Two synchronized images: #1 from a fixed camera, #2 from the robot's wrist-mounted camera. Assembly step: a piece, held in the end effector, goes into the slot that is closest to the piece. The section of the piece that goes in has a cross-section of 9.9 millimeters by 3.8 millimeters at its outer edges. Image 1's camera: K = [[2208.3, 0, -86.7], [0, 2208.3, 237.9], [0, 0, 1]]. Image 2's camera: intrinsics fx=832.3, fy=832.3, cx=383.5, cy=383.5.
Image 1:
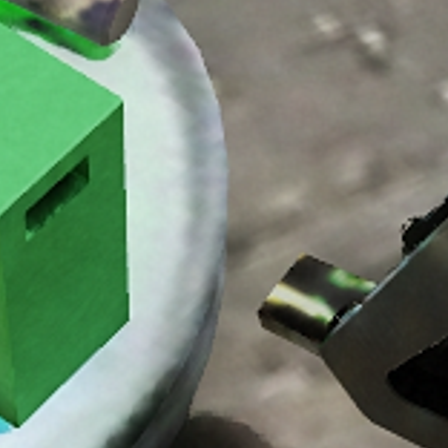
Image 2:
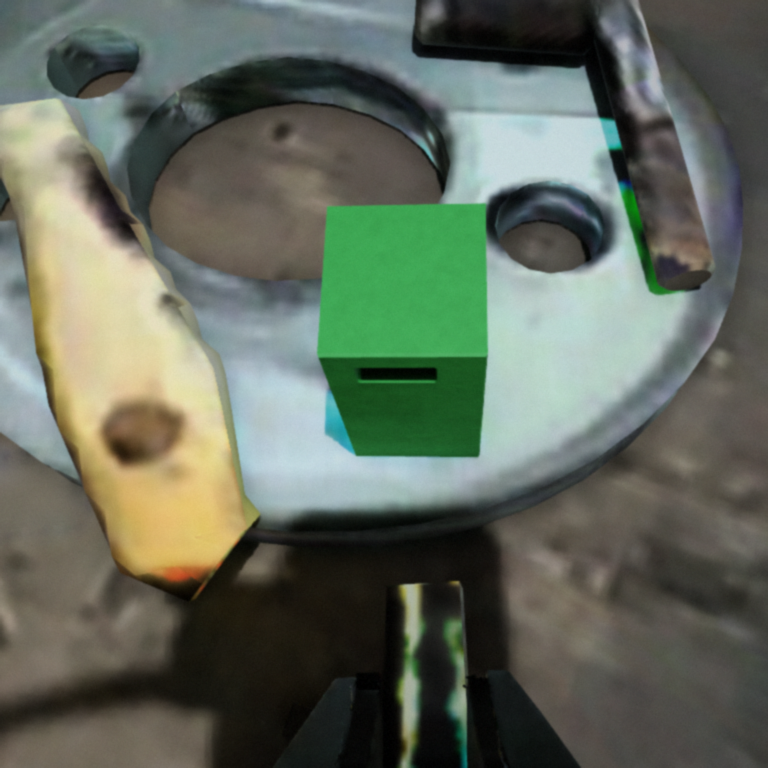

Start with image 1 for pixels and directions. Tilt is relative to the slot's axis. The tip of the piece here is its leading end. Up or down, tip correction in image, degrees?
Up 6°
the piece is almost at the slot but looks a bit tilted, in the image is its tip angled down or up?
its tip is angled down.
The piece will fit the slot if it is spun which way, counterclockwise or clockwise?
clockwise
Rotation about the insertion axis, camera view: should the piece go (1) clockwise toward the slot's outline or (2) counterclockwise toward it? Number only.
1
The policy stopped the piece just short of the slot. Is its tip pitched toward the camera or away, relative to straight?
Its tip is pitched away from the camera.
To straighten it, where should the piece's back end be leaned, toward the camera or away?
It should be leaned away from the camera.
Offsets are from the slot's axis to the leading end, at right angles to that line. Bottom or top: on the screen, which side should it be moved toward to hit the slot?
bottom
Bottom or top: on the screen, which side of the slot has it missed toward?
top
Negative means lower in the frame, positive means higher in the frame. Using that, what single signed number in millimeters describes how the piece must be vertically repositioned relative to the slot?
-5.3 mm
